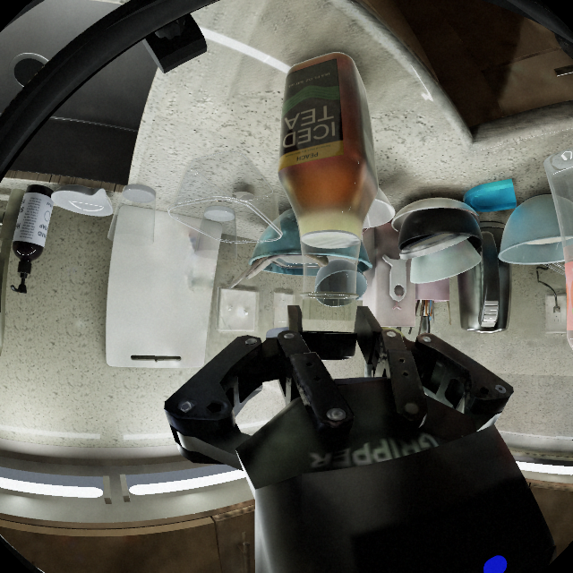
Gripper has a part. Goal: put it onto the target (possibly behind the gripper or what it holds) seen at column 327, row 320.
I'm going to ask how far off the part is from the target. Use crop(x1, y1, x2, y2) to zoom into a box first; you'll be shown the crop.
crop(270, 300, 370, 400)
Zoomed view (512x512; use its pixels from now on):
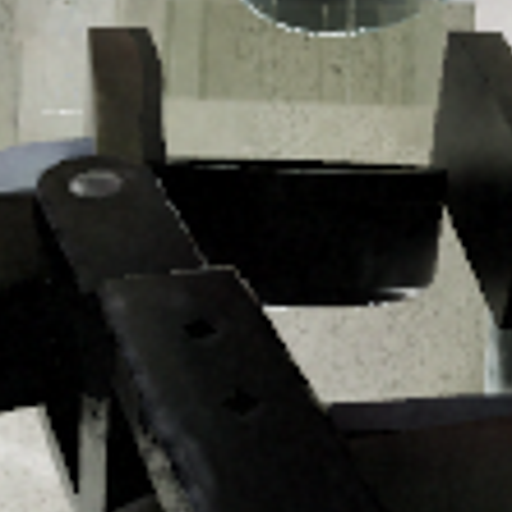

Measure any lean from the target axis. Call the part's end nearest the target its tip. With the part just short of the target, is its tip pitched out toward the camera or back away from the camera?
Back away from the camera

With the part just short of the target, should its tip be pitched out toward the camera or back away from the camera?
Out toward the camera

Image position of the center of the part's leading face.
(291, 163)

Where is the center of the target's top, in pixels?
(296, 102)

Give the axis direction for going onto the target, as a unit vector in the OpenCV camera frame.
[0.04, -0.99, 0.10]

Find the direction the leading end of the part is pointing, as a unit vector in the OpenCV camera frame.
[0.05, -0.99, 0.13]

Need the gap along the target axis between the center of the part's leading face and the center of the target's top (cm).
0.78

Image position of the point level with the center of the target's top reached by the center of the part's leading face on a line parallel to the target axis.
(294, 102)

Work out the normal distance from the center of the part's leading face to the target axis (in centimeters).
0.24
